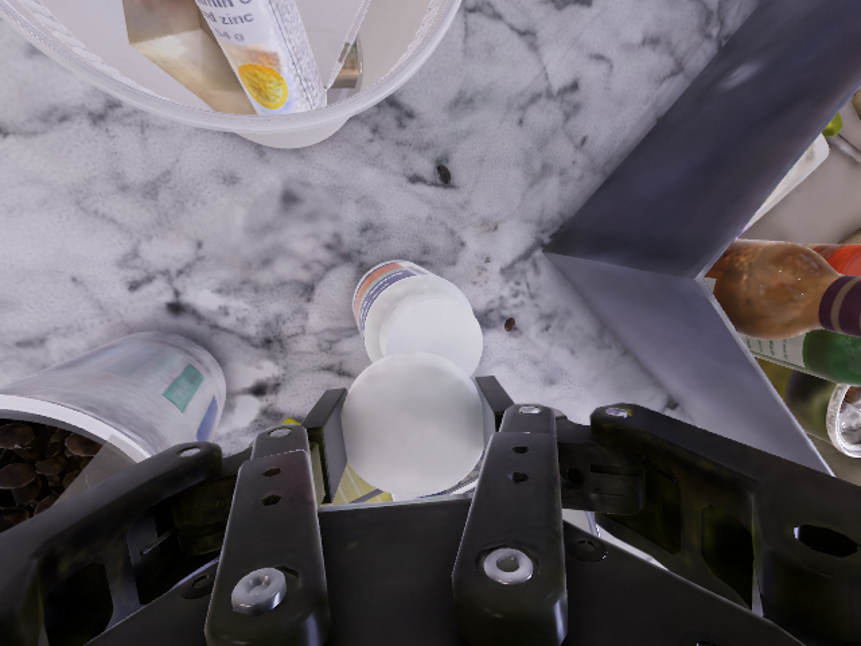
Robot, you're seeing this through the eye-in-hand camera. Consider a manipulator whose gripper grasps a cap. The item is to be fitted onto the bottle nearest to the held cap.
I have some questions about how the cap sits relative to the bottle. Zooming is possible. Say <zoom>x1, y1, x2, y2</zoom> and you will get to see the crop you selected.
<zoom>250, 190, 570, 510</zoom>
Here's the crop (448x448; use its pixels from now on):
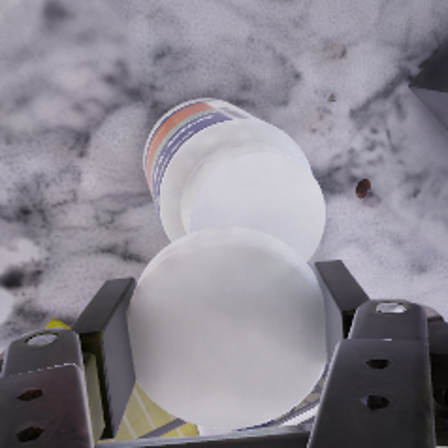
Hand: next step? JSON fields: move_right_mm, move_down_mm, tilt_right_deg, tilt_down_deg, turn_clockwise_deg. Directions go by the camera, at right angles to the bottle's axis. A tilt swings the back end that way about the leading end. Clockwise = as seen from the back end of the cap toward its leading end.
{"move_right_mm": 15.7, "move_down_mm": -13.5, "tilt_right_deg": 13, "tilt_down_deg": 0, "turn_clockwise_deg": 0}
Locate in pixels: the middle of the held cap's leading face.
(228,318)
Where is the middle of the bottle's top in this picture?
(259,222)
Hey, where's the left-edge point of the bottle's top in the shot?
(188,228)
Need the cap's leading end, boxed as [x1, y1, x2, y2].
[131, 225, 325, 403]
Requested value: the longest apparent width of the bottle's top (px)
141
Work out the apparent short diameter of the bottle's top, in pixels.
128
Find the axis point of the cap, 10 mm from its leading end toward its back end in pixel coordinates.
(228,339)
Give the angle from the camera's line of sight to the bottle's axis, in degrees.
24
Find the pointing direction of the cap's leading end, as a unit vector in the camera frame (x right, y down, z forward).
[-0.02, -0.25, 0.97]
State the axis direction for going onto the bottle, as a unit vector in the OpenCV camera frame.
[-0.25, -0.24, 0.94]
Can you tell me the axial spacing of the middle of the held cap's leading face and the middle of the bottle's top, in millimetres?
29.4
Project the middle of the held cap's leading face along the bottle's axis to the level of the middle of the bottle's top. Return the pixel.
(206,271)
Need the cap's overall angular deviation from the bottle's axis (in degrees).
13
